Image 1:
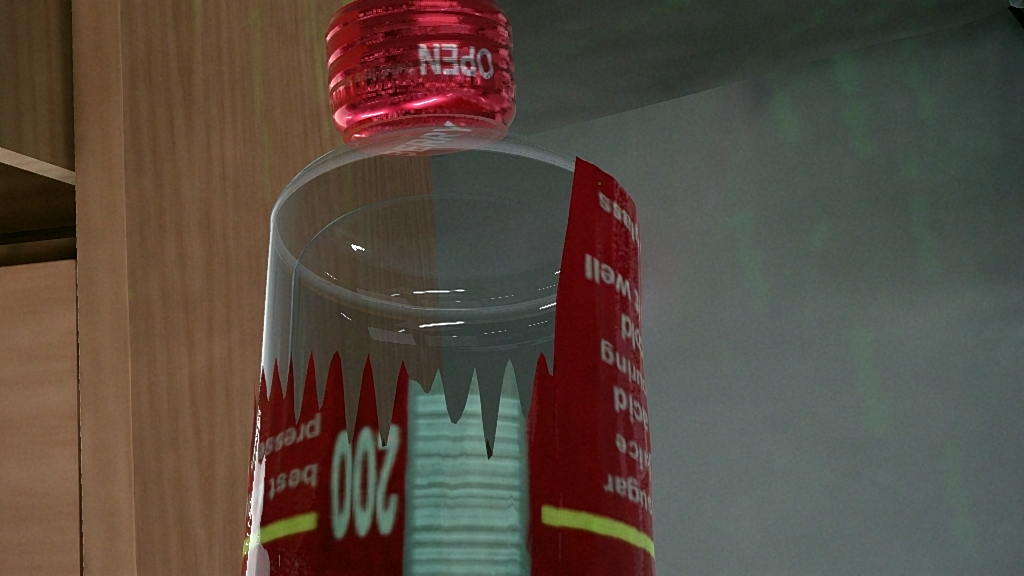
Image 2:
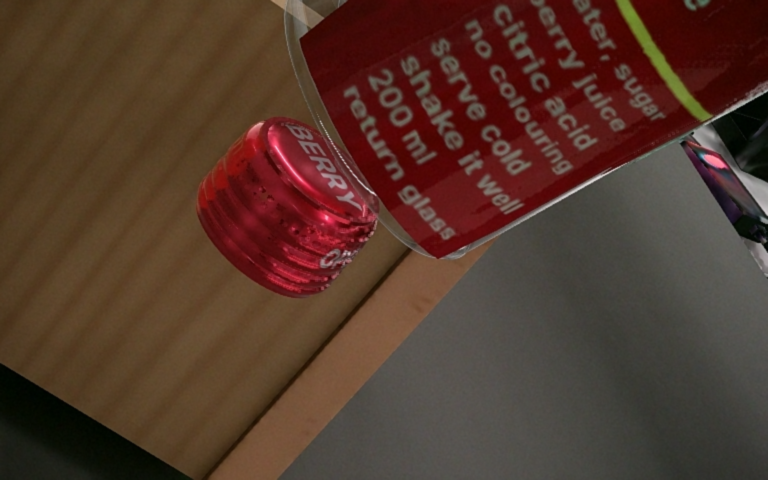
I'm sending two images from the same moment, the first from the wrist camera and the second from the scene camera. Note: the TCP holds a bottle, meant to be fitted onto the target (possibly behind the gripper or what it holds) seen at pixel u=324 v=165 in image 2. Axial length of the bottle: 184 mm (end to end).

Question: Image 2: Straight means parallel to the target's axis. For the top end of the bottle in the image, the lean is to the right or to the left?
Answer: right
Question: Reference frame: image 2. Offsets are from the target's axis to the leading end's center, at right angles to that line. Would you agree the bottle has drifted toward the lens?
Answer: Yes
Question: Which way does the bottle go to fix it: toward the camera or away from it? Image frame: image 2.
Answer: Away from the camera, 3.7 mm.
